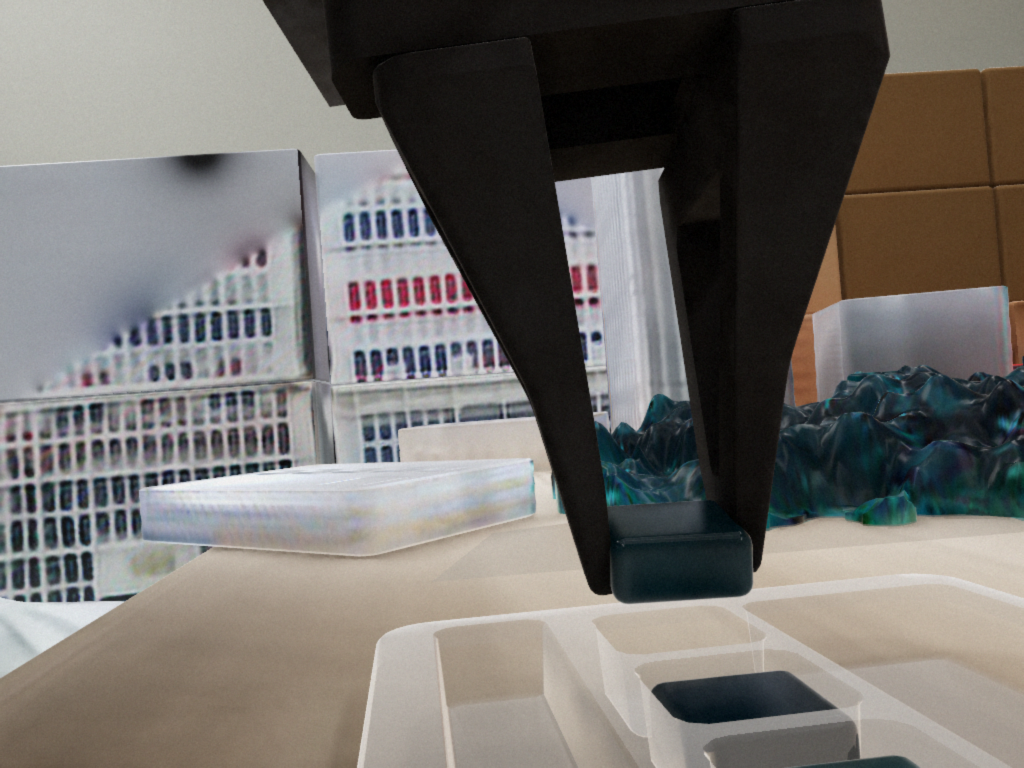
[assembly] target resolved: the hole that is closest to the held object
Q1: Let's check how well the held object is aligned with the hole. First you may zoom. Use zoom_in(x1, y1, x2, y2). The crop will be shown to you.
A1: zoom_in(530, 450, 840, 760)
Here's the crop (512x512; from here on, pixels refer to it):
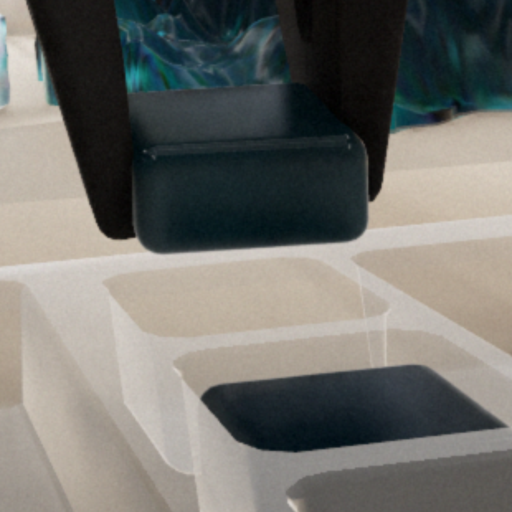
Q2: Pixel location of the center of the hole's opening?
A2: (238, 293)
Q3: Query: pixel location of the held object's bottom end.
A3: (233, 215)
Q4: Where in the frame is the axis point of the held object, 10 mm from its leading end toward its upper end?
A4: (229, 111)
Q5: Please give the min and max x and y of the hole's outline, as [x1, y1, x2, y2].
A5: [98, 254, 401, 340]
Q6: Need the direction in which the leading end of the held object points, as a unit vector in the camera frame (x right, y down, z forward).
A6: [0.06, 0.99, 0.13]
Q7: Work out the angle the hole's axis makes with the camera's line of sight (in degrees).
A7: 75
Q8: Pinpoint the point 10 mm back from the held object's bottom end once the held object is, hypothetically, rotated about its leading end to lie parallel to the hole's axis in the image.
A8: (225, 107)
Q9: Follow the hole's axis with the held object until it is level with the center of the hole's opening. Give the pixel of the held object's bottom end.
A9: (240, 300)
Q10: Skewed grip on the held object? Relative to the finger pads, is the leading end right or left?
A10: Left
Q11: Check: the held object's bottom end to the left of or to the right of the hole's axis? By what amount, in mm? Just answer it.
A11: 0 mm
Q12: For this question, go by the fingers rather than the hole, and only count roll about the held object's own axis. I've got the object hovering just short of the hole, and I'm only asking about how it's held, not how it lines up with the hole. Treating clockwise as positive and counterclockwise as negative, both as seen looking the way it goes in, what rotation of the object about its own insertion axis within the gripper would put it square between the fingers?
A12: 2°
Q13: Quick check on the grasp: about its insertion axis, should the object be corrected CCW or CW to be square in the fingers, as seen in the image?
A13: CW
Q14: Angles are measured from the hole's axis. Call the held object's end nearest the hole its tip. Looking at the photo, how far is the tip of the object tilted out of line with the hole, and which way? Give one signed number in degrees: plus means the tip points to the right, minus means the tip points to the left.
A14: -2°
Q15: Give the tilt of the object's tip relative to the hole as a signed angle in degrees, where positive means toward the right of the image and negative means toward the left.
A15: -2°
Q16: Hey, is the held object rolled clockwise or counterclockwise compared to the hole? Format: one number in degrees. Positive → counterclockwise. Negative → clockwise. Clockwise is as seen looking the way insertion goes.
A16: -6
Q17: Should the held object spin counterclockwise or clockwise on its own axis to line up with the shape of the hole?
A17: Counterclockwise
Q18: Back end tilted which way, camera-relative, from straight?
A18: Toward the camera.
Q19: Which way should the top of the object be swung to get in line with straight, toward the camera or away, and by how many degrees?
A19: Away from the camera, 8°
